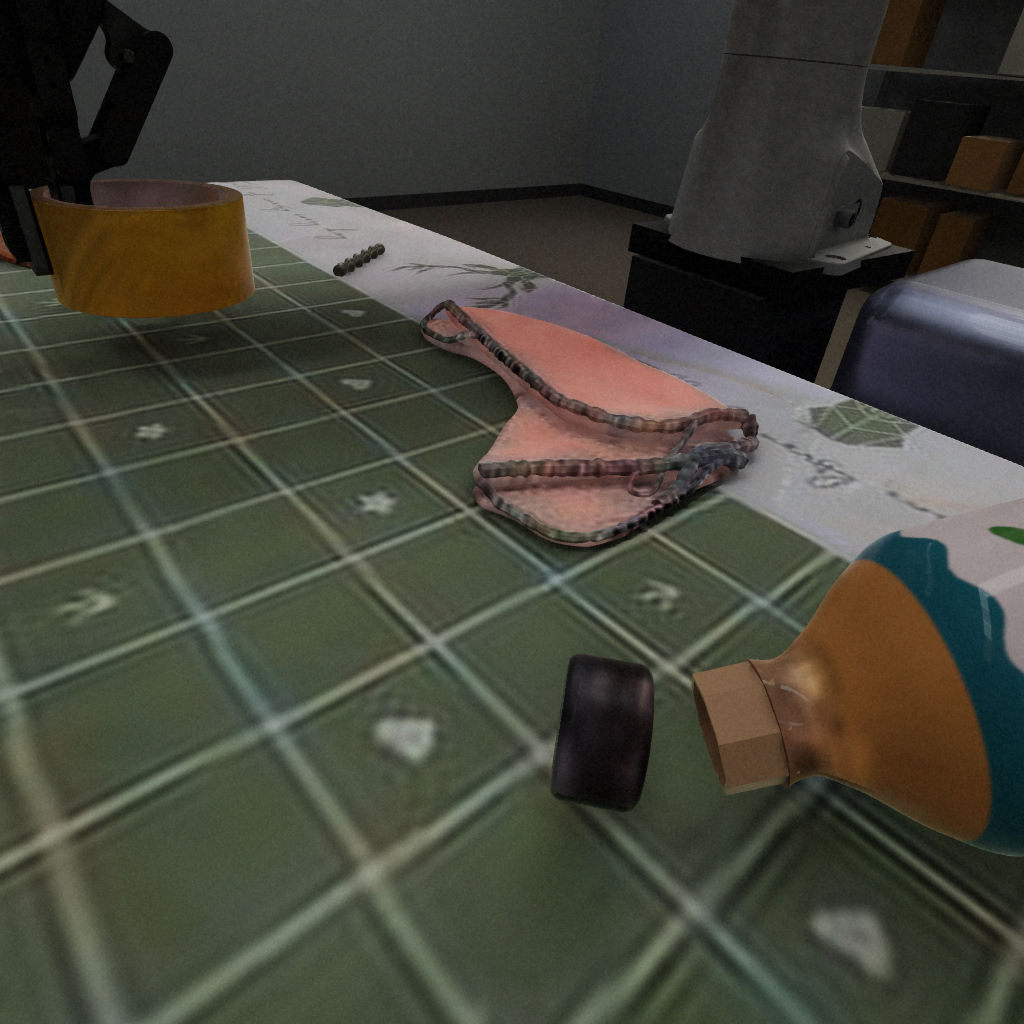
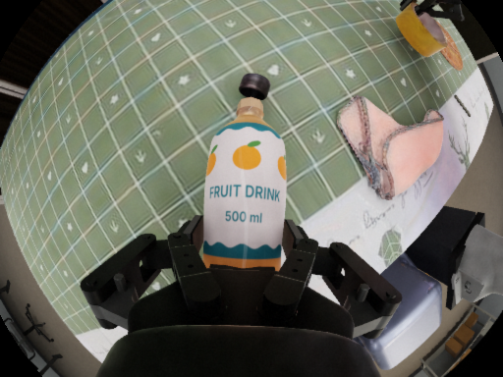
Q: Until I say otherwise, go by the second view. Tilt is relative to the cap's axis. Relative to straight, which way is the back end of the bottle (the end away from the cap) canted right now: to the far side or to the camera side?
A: Camera side
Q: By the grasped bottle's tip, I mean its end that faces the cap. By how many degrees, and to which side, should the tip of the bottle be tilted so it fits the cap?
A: 10.9° to the right
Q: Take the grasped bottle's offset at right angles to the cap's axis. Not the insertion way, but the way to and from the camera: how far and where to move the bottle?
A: 2.7 mm farther from the camera
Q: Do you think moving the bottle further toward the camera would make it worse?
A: Yes
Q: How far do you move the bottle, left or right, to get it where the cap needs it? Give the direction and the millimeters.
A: 1.6 mm left
